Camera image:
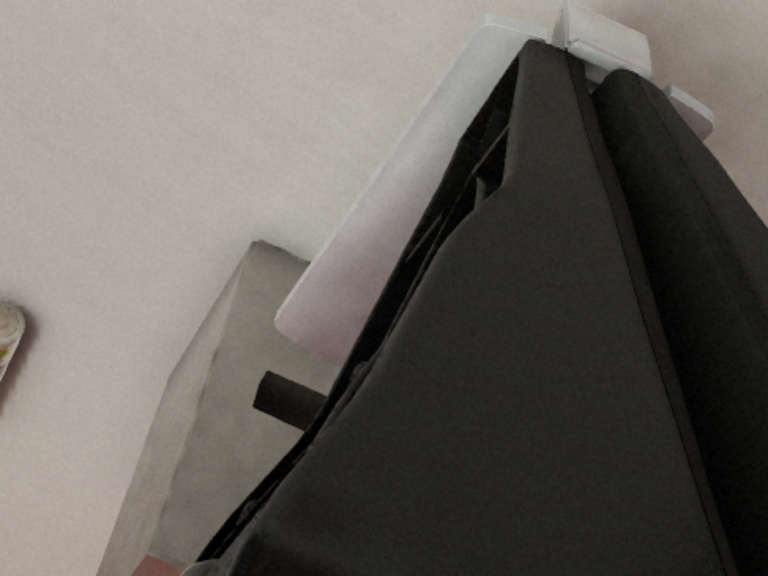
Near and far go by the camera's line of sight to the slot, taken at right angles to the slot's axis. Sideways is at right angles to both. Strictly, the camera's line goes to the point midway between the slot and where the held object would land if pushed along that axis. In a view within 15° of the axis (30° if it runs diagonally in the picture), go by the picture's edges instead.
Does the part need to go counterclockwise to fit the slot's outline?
No
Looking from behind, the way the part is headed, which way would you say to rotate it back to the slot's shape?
Clockwise.
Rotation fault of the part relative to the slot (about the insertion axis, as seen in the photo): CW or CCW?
CCW
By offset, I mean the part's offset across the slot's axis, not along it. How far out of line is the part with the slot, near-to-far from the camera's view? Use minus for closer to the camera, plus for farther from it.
-18.1 mm
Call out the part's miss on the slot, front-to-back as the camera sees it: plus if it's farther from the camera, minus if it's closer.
-18.1 mm
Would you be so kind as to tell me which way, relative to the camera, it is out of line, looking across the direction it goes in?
Toward the camera
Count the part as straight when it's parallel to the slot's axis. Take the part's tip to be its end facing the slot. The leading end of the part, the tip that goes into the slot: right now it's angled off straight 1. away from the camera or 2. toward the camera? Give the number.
1
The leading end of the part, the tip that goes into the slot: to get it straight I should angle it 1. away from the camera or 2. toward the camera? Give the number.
2
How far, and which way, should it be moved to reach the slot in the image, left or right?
4.0 mm right
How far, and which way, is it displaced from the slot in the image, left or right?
4.0 mm left
